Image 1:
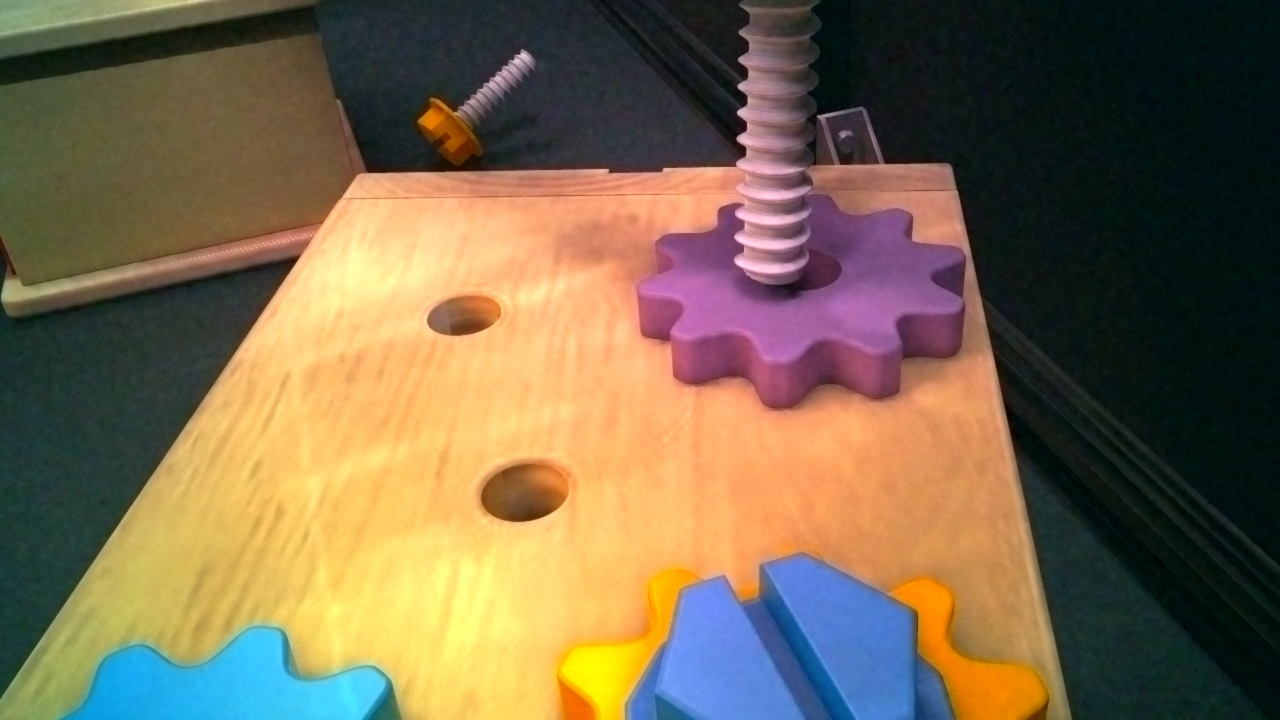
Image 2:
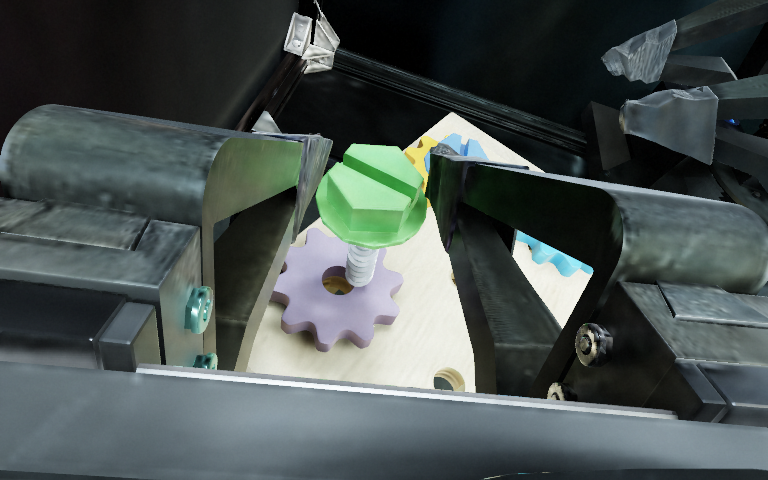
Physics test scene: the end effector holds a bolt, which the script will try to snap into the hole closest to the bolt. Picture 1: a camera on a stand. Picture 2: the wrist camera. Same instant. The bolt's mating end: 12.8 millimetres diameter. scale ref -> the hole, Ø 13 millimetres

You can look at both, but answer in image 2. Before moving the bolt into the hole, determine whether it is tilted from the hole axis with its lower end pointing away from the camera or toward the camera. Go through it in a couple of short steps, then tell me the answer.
If it were straight, the bolt would be seen about 32° from end-on
It's seen about 28° from end-on
Its top leans 32 - 28 = 4° toward the camera, so its lower end points away from the camera
=> away
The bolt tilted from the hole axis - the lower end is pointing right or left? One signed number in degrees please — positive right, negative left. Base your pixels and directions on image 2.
+5
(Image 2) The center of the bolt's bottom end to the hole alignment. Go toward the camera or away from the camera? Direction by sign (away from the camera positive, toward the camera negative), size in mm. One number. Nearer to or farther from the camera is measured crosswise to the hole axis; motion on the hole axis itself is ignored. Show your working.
Image 2: lower end at [358, 275], hole at [338, 279]
Image 1: lower end at [768, 271], hole at [800, 269]
Let g be the gap along the axis, d the offset away from image 2's camera, and s the offset to the right in image 2
s ≈ 7.0 mm
In image 2 it looks 4.0 mm out along the axis: 0.51 g + 0.86 d - 0.03 s = 4.0
In image 1 it looks -0.4 mm out along the axis: 0.86 g - 0.47 d - 0.2 s = -0.4
Solving: g = 2.9 mm, d = 3.2 mm
=> -3.2
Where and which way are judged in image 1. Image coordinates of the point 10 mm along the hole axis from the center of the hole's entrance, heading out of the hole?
[800, 214]
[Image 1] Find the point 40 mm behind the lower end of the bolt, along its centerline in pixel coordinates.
[777, 17]
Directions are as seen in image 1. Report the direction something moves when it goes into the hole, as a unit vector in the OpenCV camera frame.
[0.07, 0.82, 0.57]
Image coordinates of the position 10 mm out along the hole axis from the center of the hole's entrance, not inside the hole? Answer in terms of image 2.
[342, 266]
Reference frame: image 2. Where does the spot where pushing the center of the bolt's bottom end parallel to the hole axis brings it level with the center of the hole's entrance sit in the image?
[357, 278]
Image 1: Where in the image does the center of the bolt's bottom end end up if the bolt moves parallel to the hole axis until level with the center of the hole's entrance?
[768, 287]
